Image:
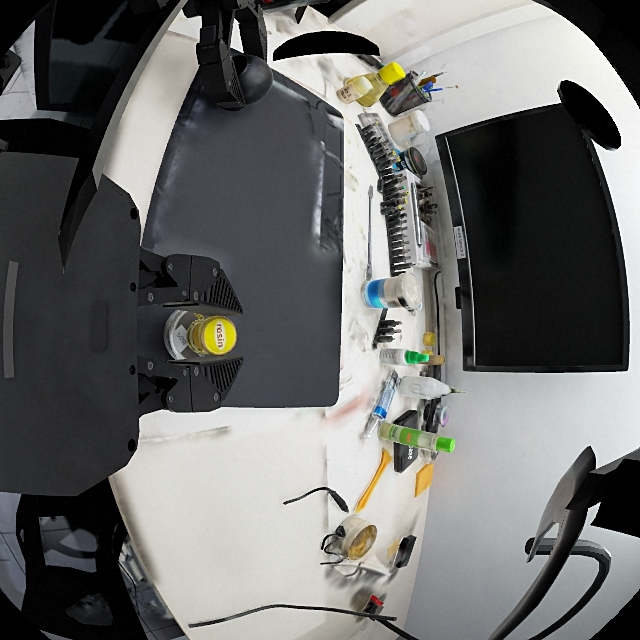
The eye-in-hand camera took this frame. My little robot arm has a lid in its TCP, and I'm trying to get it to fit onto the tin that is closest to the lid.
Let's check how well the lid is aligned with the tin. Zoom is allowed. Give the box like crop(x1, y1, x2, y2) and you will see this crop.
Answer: crop(150, 290, 250, 390)
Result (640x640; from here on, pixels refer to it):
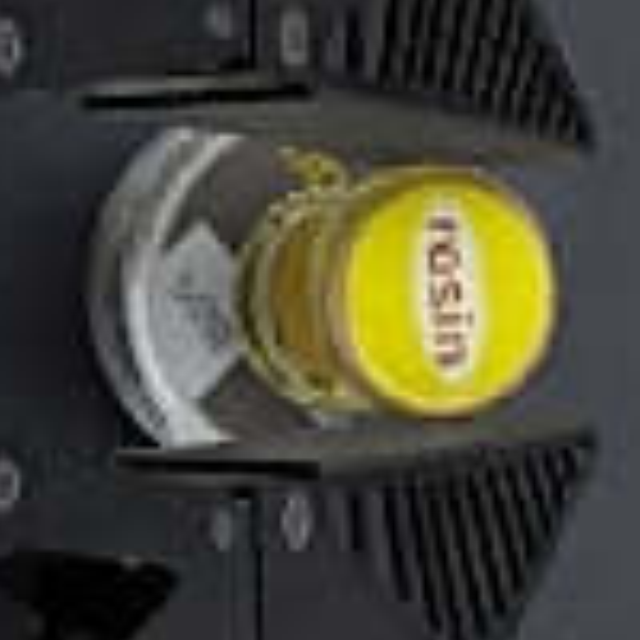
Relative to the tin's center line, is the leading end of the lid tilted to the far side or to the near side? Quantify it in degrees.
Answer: 2 degrees to the far side
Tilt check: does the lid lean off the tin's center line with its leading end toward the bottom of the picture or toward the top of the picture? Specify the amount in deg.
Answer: 1 degree down
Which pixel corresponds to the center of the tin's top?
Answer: (363, 298)
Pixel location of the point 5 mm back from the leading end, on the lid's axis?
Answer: (438, 292)
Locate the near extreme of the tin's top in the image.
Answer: (265, 297)
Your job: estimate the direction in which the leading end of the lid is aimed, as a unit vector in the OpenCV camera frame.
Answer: [-0.65, 0.06, 0.75]
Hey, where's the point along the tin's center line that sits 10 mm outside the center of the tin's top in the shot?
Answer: (390, 298)
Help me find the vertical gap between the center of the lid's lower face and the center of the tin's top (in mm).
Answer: 22.0
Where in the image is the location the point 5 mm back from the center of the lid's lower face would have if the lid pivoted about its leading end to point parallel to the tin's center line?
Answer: (439, 293)
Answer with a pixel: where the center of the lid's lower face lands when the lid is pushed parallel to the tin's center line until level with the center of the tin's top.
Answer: (362, 292)
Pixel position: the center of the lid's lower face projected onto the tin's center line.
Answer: (425, 298)
